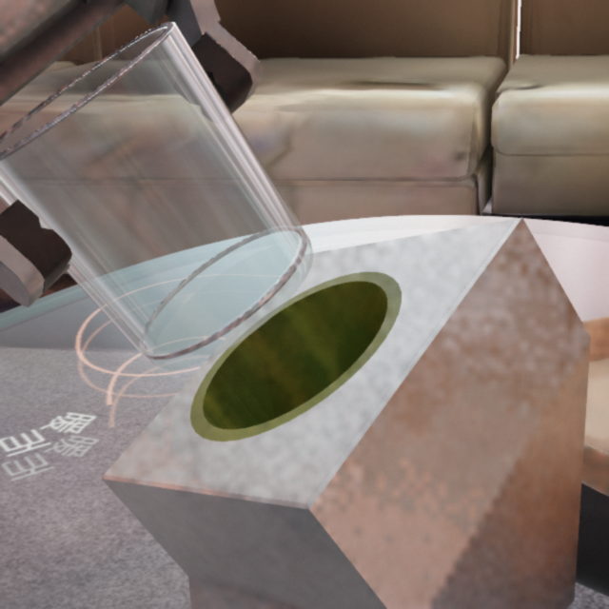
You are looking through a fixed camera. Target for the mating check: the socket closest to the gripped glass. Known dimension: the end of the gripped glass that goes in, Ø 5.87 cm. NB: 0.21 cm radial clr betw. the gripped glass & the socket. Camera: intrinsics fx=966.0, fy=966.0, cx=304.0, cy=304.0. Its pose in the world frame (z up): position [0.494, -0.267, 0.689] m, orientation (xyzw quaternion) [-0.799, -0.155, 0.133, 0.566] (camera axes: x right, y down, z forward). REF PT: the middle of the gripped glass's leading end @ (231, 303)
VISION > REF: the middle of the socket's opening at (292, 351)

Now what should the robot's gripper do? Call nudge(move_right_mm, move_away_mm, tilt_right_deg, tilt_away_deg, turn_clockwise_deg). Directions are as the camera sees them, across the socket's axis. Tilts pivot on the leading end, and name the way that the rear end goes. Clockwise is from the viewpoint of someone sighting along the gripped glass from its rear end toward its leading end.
nudge(5.8, 0.6, 0, 0, 0)

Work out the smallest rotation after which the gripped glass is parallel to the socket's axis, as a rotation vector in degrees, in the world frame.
[-1, 0, 0]

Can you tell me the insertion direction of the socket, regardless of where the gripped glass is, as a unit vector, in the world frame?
[0.42, 0.30, -0.86]

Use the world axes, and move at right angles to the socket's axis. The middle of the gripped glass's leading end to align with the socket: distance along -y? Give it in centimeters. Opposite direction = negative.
-0.4
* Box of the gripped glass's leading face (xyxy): [151, 240, 314, 370]
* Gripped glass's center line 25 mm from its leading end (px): (179, 233)
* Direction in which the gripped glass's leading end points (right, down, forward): [0.54, 0.75, 0.38]
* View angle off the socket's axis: 66°
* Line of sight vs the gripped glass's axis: 70°
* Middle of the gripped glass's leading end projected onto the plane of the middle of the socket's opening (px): (277, 364)
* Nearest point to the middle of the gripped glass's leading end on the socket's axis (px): (248, 290)
